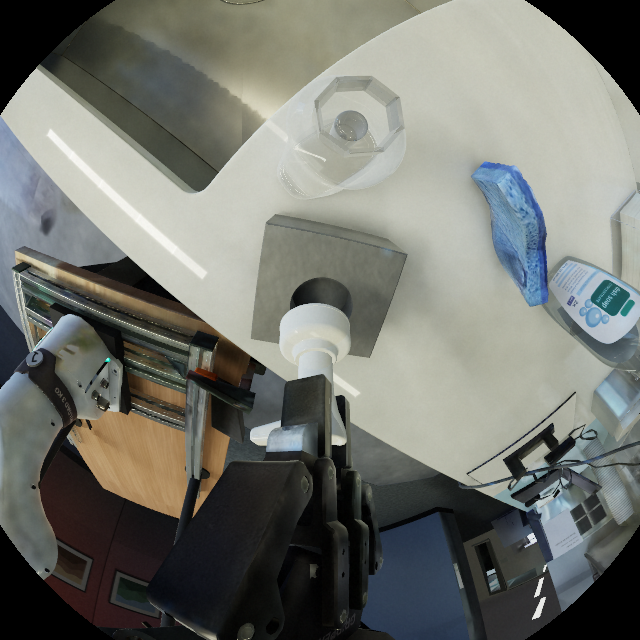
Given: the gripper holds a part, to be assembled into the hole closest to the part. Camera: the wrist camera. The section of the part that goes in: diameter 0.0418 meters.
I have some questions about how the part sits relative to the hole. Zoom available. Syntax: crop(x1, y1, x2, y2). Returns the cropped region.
crop(260, 250, 400, 390)
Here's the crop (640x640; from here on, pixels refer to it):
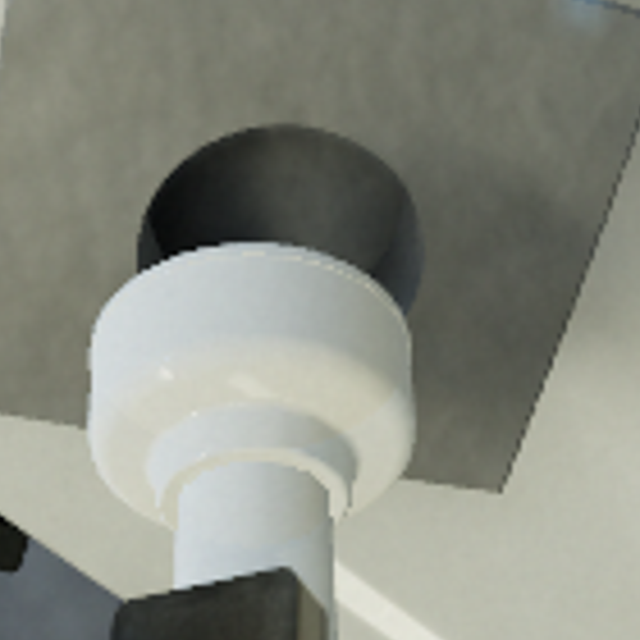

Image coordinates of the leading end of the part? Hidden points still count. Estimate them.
(250,358)

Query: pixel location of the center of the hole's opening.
(281,261)

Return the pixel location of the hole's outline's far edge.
(288,383)

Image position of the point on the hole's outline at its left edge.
(137,271)

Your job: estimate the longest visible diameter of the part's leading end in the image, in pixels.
318 px

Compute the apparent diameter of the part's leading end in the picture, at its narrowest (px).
211 px

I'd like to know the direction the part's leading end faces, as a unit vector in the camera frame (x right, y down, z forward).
[-0.03, -0.73, 0.68]

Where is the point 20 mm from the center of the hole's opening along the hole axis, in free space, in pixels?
(288,328)

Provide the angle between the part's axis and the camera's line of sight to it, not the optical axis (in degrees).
48.9 deg

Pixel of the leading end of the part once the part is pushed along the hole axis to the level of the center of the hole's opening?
(247,277)

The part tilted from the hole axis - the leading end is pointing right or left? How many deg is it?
Right, 1.3 deg

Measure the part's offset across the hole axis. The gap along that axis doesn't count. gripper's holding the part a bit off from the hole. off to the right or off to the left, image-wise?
to the left

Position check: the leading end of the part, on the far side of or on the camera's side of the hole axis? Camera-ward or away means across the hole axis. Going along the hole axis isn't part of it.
Far side

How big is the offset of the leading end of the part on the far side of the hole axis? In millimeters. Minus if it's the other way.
2.3

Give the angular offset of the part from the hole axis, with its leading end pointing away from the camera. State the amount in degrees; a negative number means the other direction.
-17.6

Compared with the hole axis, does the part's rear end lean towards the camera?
No
